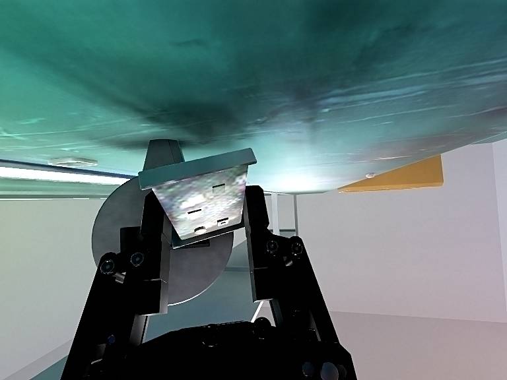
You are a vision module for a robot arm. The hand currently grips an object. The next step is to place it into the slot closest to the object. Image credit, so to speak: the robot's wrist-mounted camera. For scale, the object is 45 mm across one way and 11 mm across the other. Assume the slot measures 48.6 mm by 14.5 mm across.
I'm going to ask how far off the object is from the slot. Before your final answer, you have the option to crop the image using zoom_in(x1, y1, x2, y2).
zoom_in(60, 70, 370, 380)
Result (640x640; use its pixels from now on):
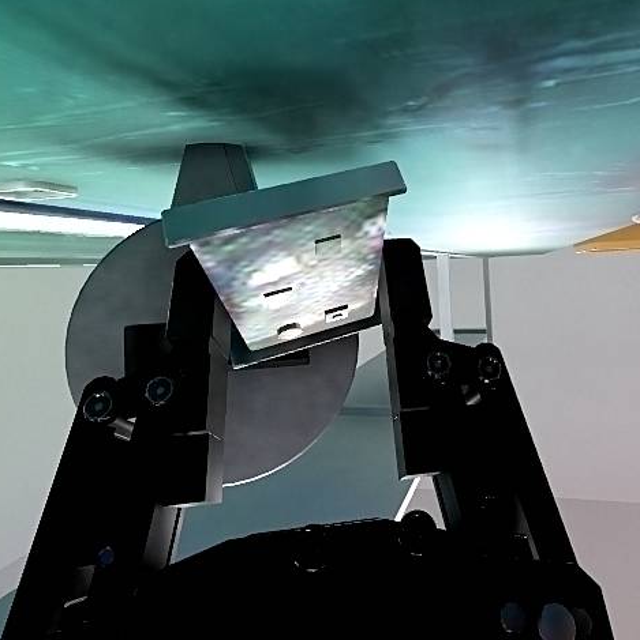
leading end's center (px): (312, 327)
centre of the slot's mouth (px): (220, 345)
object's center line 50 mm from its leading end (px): (296, 238)
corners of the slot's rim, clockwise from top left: (123, 325), (308, 313), (309, 364), (124, 380)
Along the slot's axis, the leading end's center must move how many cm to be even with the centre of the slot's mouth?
Unclear from nearly end-on: roughly 0.00 to 0.70 cm. A look from the side would settle it.
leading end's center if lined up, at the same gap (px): (217, 347)
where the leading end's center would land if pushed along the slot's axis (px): (311, 325)
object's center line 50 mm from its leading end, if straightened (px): (319, 358)
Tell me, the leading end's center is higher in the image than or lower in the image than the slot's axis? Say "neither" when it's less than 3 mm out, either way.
higher
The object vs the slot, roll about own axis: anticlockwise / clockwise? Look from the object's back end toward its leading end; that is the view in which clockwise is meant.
anticlockwise
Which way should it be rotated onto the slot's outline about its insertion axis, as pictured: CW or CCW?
CW
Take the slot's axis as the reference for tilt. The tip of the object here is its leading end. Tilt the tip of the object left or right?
Left
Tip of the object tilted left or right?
Right
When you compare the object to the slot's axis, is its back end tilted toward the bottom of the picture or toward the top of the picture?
up
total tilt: 26.7 degrees
